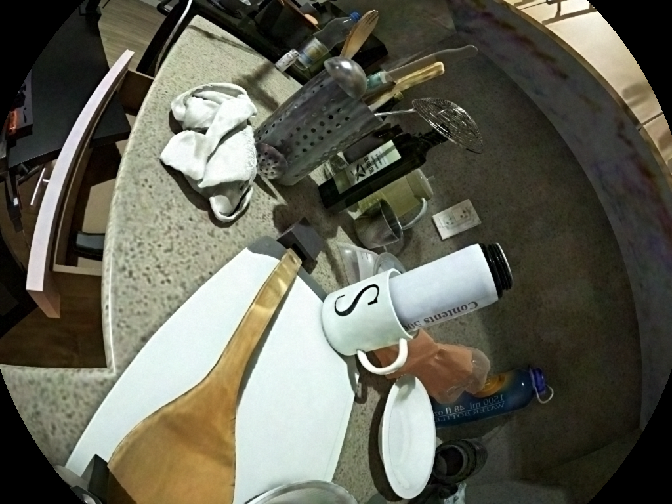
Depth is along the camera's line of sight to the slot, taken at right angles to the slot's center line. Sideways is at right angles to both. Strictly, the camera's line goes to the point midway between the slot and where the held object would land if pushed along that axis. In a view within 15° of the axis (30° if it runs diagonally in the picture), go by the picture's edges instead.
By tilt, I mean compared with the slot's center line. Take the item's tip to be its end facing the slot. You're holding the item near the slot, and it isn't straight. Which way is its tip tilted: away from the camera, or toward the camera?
away
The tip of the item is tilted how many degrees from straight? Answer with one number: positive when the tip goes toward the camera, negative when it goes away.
-15°
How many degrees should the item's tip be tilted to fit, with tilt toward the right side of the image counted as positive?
3°
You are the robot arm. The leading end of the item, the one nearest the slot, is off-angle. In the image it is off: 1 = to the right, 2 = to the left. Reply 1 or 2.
2
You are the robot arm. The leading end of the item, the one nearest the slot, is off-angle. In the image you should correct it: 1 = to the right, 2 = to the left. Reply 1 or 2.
1
